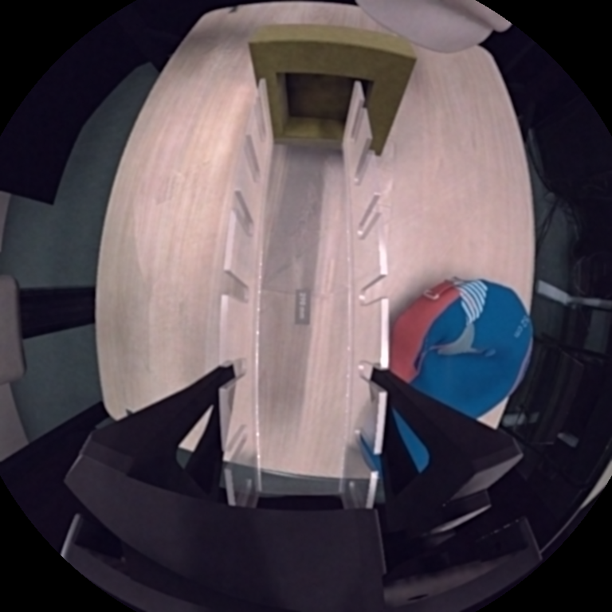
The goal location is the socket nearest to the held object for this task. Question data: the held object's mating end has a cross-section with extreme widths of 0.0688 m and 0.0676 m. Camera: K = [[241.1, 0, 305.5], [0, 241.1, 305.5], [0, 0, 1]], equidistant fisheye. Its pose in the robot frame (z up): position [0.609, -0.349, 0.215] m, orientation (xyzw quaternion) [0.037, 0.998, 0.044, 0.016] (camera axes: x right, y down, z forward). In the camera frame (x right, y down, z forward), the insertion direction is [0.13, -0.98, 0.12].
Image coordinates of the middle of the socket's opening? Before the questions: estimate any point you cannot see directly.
(322, 109)

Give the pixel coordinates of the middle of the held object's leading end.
(309, 112)

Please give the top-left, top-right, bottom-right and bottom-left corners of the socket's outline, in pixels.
(275, 72), (374, 80), (359, 143), (283, 135)

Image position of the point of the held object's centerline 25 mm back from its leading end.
(308, 131)

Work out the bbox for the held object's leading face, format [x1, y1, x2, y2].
[260, 78, 359, 142]

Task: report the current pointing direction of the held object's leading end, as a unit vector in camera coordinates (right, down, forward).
[0.02, -0.99, 0.11]

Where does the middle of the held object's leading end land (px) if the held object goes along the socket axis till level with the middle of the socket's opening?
(310, 107)

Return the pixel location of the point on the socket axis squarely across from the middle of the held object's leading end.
(322, 113)

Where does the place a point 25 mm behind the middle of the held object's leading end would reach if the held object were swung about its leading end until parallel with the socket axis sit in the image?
(304, 131)

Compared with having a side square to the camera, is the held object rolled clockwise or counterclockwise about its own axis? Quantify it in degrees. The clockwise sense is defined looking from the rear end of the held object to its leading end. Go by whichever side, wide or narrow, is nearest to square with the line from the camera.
0°

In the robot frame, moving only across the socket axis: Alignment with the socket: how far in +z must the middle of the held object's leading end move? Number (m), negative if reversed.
-0.001

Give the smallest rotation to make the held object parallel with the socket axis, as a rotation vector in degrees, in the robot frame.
[1, 1, -6]

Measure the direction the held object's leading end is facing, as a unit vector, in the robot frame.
[-0.09, -0.98, -0.20]

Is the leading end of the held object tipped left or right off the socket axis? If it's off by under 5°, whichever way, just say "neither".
left

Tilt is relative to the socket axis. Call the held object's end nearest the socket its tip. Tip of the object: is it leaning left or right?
Left.
